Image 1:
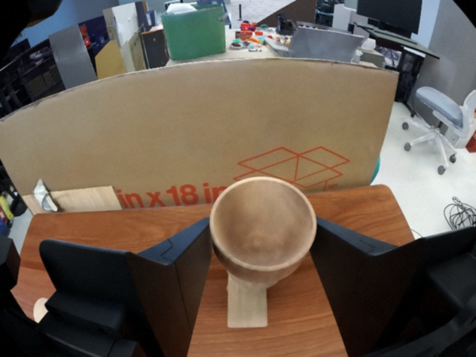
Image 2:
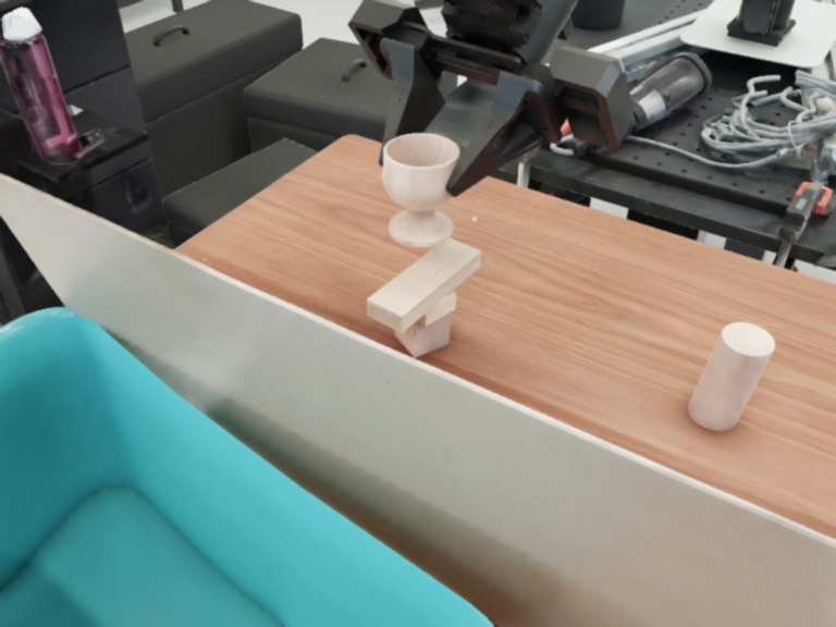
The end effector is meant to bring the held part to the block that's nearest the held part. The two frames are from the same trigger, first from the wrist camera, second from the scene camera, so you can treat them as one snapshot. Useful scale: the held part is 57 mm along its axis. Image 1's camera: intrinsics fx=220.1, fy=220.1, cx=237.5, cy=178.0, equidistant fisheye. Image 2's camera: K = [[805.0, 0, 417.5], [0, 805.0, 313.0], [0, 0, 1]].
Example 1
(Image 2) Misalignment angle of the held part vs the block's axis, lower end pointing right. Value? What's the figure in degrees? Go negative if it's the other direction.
0
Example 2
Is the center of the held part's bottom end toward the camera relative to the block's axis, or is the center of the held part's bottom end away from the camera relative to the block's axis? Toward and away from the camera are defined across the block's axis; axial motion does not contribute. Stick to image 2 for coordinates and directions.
away
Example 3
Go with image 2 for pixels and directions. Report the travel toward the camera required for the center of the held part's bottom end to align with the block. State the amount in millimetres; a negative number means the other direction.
+5
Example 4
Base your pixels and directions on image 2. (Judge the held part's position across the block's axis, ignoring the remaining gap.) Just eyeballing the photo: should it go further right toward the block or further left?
It should go further right.
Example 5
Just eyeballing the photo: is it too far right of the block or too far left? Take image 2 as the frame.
It's too far left.
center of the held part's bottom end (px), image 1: (256, 259)
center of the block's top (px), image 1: (246, 270)
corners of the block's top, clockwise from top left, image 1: (229, 221), (262, 221), (268, 326), (227, 327)
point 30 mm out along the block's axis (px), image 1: (247, 258)
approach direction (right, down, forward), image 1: [0.03, 0.64, 0.77]
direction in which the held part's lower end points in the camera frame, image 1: [0.02, 0.63, 0.78]
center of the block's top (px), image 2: (426, 273)
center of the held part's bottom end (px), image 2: (420, 230)
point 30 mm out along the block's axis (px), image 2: (426, 236)
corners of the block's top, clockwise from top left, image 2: (365, 298), (447, 236), (482, 251), (401, 316)
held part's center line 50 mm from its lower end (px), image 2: (421, 160)
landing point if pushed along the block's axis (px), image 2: (420, 269)
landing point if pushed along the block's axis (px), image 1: (254, 272)
